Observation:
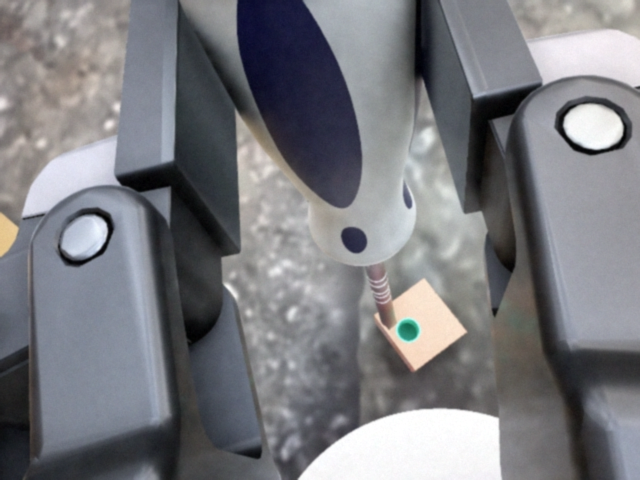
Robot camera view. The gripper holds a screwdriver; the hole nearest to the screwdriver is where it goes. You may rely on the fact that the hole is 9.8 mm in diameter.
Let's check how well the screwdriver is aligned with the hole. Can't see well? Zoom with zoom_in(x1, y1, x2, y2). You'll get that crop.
zoom_in(330, 280, 440, 390)
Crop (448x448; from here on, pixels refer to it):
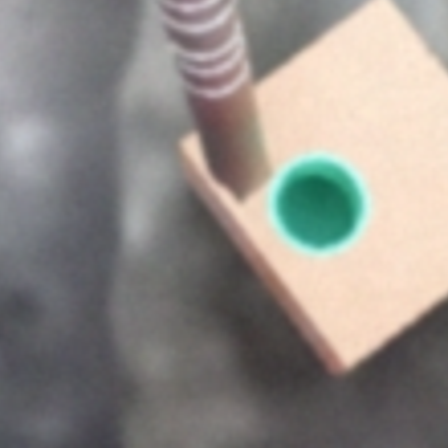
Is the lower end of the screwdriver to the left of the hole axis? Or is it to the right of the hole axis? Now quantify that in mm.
left, 8.3 mm
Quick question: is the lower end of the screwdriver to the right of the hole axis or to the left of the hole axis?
left
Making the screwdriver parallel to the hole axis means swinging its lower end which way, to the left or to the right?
left
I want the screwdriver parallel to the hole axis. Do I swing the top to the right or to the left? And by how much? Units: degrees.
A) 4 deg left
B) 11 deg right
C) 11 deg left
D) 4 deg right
D
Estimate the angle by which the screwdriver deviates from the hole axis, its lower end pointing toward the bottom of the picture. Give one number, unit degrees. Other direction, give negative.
10
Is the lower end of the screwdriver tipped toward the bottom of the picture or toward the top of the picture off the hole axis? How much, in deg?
down, 10 deg
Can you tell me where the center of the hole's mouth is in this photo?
(318,203)
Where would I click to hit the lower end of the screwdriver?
(245,193)
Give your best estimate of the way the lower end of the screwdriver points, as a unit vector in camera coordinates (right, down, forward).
[0.18, 0.41, 0.89]
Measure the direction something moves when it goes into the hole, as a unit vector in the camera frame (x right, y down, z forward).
[0.12, 0.24, 0.96]
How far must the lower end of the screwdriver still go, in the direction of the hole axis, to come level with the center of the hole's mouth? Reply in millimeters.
Unclear when looking along the axis: probably 0 to 26 mm. A side view would settle it.
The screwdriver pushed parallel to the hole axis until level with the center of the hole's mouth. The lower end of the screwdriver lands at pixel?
(245,207)
